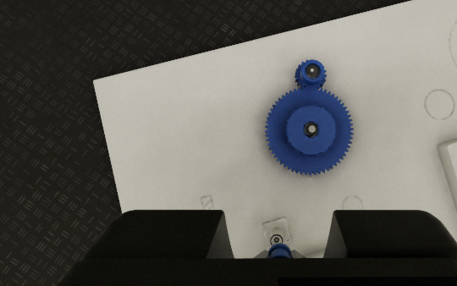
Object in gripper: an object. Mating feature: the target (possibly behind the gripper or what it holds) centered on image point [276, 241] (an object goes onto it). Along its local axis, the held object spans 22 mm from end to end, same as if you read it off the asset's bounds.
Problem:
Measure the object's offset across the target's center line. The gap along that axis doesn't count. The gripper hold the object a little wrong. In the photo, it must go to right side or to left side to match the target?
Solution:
Left side
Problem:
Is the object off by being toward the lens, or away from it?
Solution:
Away from the lens, 2.1 mm.
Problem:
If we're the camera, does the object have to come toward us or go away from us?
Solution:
toward us
